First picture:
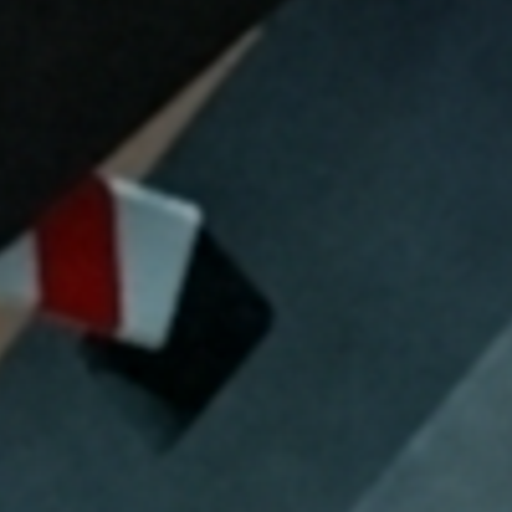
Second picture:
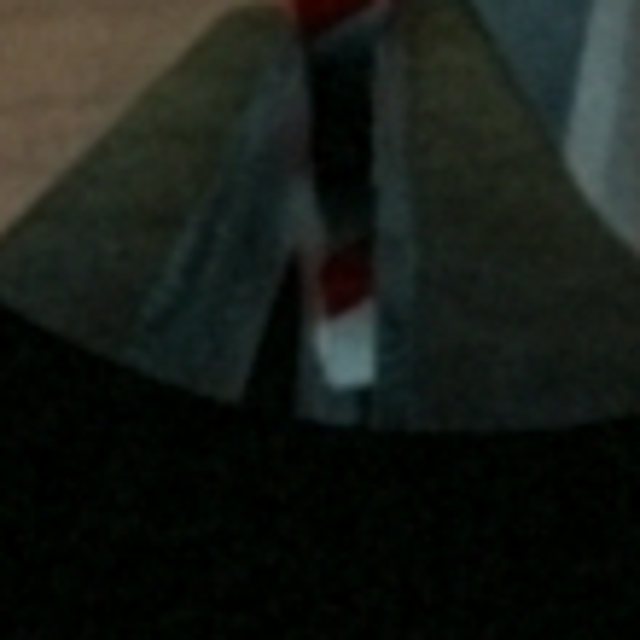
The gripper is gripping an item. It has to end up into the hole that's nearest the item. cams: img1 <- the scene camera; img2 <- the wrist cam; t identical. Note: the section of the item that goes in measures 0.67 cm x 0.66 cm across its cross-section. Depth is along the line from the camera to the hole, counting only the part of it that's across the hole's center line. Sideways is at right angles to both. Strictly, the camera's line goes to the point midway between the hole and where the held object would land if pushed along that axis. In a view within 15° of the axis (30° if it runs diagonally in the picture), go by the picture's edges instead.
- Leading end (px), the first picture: [139, 267]
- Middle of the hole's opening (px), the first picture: [173, 333]
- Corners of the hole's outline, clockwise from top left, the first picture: [186, 205], [282, 317], [160, 464], [70, 349]
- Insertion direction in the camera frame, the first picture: [0.56, 0.23, 0.80]
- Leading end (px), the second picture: [370, 345]
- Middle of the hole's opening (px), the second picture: [401, 369]
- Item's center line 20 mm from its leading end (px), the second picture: [353, 111]
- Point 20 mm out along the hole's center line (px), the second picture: [389, 177]
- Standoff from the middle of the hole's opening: 6.1 mm
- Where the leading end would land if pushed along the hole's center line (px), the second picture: [374, 398]
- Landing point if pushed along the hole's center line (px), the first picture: [220, 309]
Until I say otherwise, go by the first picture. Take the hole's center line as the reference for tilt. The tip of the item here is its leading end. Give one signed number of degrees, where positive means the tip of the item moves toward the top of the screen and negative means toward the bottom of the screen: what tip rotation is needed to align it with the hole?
-7
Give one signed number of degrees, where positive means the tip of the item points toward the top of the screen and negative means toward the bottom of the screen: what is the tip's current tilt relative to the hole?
7
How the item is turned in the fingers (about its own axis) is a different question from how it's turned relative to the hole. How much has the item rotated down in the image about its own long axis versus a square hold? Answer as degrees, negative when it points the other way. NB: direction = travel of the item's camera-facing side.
-14
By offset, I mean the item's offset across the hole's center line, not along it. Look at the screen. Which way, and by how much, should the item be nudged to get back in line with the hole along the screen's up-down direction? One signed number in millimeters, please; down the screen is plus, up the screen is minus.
+2.1 mm
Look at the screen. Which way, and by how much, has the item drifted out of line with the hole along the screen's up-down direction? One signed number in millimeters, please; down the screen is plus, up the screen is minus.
-2.1 mm
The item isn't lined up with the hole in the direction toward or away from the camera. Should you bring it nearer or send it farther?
Farther
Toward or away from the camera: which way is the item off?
Toward the camera
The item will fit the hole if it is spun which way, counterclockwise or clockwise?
clockwise
